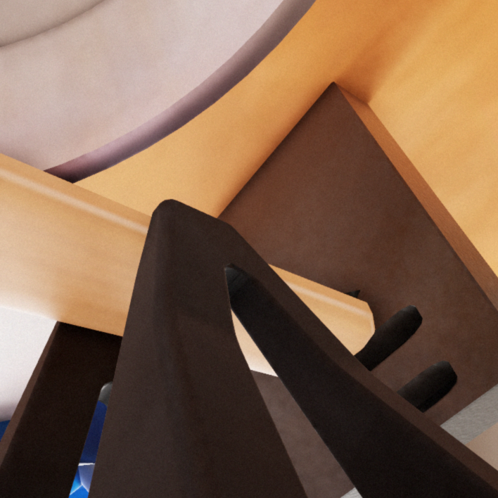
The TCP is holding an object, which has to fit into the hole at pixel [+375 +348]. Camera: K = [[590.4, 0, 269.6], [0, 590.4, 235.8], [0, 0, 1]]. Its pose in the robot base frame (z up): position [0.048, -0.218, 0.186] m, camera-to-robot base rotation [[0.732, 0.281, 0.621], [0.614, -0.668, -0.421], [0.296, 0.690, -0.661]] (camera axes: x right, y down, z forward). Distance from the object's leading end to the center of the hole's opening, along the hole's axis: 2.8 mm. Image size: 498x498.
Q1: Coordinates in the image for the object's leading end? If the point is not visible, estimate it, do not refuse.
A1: (348, 349)
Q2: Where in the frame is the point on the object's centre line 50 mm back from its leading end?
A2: (172, 299)
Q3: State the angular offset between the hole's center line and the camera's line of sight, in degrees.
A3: 38.8°
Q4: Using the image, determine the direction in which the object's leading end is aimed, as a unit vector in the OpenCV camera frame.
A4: [0.68, 0.30, 0.67]
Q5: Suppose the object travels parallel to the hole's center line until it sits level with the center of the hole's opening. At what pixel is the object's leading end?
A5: (356, 351)
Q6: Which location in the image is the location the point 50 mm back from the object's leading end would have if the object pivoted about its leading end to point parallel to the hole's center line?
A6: (160, 302)
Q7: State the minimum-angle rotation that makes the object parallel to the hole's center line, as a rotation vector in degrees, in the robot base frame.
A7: [0, -2, 3]
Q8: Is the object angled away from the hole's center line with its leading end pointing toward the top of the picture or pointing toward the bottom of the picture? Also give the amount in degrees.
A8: Down, 1.1°
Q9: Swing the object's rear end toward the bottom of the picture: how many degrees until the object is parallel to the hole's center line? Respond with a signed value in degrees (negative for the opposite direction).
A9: 1.1
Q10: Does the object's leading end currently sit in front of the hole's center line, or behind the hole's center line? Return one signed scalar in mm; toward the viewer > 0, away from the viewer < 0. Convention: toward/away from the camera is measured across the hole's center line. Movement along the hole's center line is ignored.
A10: -5.2
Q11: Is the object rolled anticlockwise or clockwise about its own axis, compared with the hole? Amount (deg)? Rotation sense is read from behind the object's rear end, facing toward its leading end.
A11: Clockwise, 2.0°
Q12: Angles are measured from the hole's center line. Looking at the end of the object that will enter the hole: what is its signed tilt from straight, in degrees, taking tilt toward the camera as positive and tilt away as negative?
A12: -3.7°
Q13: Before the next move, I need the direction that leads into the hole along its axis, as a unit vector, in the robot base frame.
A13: [1.00, 0.00, 0.00]
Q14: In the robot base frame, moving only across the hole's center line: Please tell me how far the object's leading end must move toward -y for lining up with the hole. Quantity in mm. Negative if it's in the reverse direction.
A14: -4.8
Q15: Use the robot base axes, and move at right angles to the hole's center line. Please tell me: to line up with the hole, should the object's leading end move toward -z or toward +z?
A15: +z
